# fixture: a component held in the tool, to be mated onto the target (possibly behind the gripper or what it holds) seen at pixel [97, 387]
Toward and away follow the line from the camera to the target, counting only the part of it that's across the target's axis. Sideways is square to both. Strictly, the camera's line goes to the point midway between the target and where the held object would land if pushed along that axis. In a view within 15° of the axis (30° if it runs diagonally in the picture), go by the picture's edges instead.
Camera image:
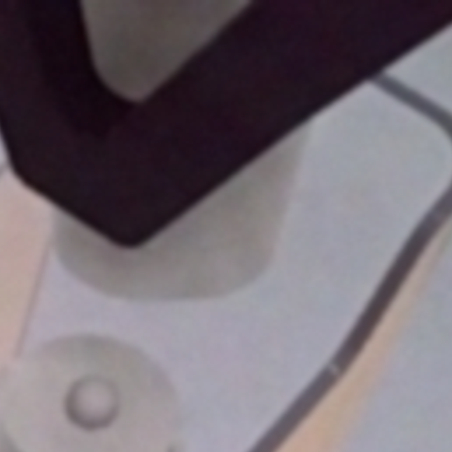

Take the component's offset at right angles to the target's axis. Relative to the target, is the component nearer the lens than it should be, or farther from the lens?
Farther
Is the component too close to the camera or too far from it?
Too far
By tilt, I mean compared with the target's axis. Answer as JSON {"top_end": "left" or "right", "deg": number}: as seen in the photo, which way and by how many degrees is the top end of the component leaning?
{"top_end": "left", "deg": 6}
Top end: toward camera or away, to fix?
toward
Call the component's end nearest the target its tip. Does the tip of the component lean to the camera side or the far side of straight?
It leans to the camera side, by 3°.
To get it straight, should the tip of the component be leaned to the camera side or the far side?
Lean it 3° to the far side.
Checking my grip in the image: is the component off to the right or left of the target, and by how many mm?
Right, 1 mm
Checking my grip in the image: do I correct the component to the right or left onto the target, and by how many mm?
Left, 1 mm
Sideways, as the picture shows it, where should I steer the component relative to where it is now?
Further left
